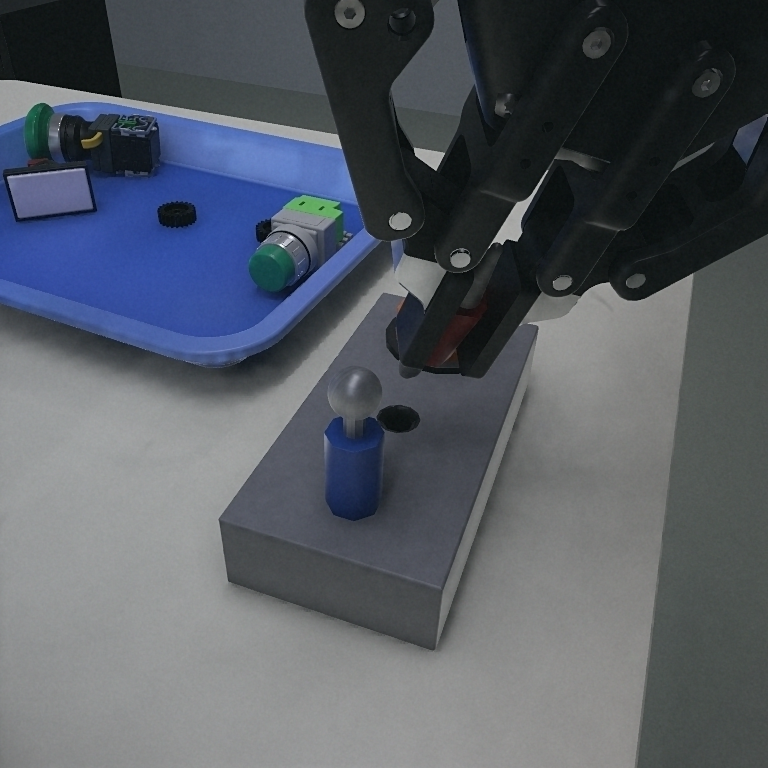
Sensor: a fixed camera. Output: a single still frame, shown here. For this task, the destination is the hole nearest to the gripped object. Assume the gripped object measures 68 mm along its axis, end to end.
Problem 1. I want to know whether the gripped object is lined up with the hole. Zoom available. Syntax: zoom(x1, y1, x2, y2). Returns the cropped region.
zoom(360, 350, 470, 460)
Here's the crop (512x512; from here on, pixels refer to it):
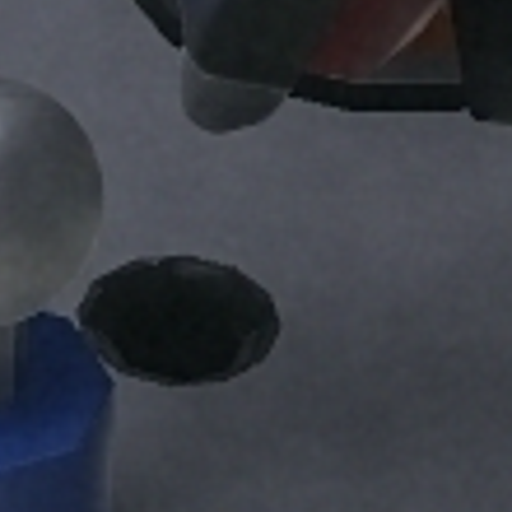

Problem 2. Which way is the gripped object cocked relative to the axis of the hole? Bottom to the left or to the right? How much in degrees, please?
19° left

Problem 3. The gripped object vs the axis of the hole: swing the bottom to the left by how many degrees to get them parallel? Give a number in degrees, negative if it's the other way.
-19

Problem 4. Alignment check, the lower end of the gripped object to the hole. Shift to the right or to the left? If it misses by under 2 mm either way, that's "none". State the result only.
none

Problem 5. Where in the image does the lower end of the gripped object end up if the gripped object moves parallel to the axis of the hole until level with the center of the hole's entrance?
(197, 310)

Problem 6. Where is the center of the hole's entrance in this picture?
(178, 319)

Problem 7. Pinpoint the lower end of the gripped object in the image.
(210, 104)

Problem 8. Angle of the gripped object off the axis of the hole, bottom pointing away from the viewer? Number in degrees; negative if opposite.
+21

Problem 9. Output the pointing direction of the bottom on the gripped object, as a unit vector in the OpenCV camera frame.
[-0.34, 0.48, 0.81]

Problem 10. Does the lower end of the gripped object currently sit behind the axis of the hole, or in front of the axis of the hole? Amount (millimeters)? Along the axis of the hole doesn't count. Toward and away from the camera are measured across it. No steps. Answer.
1.1 mm behind

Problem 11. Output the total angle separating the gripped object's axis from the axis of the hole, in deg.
28
